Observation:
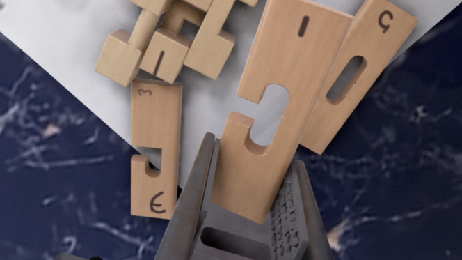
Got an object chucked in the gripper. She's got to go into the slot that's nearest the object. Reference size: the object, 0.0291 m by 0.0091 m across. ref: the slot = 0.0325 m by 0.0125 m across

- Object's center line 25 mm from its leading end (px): (251, 159)
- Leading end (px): (233, 205)
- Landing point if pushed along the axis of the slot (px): (222, 235)
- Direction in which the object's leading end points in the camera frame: [-0.29, 0.86, 0.43]

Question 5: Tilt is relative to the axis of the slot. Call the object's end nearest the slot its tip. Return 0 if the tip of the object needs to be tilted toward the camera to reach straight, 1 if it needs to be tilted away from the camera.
0

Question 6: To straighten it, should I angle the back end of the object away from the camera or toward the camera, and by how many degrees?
Away from the camera, 4 degrees

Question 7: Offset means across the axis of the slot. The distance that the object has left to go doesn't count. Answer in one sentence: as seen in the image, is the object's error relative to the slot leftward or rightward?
Its error is leftward.

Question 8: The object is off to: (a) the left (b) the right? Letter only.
a

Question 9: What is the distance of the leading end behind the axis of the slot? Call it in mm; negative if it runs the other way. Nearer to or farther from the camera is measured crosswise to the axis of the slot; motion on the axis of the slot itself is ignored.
1.8

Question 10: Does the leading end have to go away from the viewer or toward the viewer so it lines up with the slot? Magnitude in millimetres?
1.8 mm toward

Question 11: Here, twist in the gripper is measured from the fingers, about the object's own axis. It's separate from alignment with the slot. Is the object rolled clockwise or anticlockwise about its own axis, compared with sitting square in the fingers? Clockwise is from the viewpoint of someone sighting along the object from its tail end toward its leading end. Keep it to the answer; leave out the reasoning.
Clockwise
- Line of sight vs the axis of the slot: 52 degrees
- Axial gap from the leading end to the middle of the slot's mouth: 16.5 mm

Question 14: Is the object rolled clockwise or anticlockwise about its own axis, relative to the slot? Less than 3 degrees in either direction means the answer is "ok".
Clockwise
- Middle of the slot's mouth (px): (236, 244)
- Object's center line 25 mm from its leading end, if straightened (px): (252, 157)
